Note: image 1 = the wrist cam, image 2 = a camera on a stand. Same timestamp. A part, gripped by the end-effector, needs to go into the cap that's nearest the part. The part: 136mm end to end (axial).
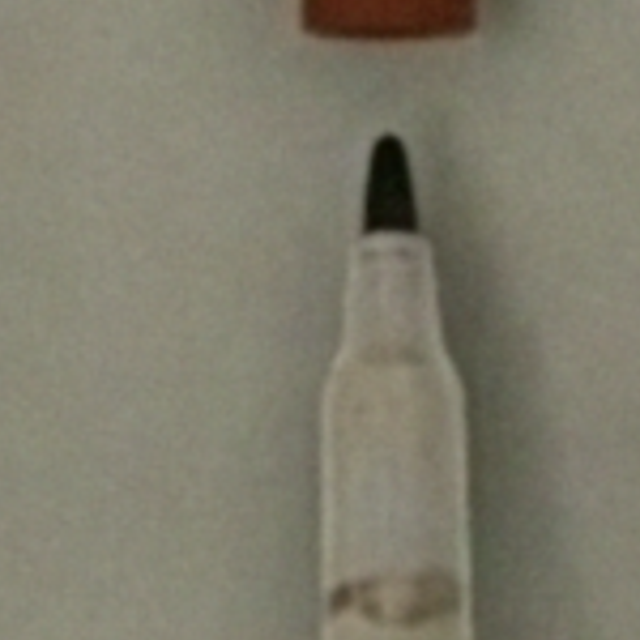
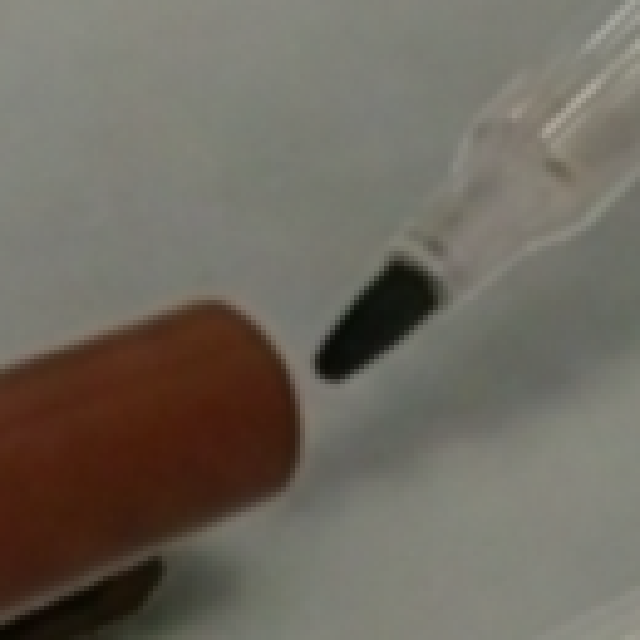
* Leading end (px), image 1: (388, 134)
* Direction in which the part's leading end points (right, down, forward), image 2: [-0.55, 0.59, -0.59]
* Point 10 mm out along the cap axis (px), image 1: (389, 208)

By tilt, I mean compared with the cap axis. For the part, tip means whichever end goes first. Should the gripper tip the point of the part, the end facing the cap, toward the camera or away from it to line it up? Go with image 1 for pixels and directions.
Toward the camera

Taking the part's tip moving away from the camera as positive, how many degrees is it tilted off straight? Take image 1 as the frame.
24.1°
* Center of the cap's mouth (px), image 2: (232, 401)
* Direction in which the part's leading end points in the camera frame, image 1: [-0.01, -0.98, 0.19]
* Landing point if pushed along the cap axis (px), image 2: (234, 410)
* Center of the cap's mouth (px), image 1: (390, 35)

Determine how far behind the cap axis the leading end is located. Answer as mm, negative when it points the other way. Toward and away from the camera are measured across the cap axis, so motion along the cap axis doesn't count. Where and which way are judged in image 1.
0.5
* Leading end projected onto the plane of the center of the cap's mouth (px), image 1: (388, 36)
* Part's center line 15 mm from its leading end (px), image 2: (511, 191)
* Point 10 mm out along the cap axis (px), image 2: (382, 342)
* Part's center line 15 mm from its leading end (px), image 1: (391, 372)
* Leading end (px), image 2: (319, 376)

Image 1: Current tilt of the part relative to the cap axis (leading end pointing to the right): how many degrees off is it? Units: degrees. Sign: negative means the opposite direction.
-1.0

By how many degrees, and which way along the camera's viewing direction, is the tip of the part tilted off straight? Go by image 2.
12.2° away from the camera

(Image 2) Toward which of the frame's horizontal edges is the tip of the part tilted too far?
Toward the bottom edge

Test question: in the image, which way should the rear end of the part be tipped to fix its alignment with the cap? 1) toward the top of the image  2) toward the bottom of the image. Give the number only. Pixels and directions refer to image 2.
2
